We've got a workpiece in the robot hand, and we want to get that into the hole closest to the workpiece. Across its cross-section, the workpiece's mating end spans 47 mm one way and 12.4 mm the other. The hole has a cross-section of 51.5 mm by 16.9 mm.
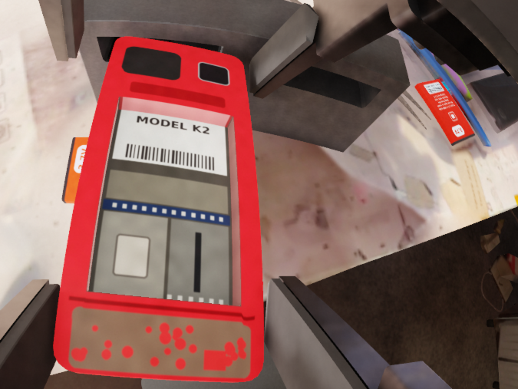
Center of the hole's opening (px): (159, 52)
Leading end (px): (177, 56)
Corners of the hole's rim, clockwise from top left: (96, 36), (223, 46), (218, 72), (103, 61)
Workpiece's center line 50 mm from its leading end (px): (171, 152)
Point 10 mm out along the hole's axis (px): (155, 68)
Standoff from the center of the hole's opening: 11.2 mm
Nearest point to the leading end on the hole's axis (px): (154, 70)
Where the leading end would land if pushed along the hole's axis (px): (181, 38)
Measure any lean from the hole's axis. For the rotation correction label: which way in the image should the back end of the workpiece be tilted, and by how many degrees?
Left, 3.7°
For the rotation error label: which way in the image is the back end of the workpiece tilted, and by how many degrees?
Right, 3.7°
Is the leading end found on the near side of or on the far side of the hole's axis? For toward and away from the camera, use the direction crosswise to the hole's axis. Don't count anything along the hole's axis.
Near side
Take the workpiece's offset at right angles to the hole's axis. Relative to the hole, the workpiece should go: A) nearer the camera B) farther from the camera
B
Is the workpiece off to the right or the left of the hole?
It's off to the right.
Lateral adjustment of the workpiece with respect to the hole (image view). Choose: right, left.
Left
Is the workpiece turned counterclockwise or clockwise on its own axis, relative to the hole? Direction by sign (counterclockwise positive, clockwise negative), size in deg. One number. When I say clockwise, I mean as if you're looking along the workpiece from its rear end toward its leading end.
-10.0
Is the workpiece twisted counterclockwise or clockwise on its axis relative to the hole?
Clockwise
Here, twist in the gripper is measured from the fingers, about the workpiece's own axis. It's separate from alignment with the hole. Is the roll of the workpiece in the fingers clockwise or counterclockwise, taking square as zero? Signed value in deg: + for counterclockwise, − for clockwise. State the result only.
-10.3
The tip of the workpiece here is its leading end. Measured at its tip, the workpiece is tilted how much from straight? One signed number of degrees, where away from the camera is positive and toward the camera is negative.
+12.6°
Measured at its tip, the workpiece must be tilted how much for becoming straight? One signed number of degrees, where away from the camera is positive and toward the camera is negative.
-12.6°
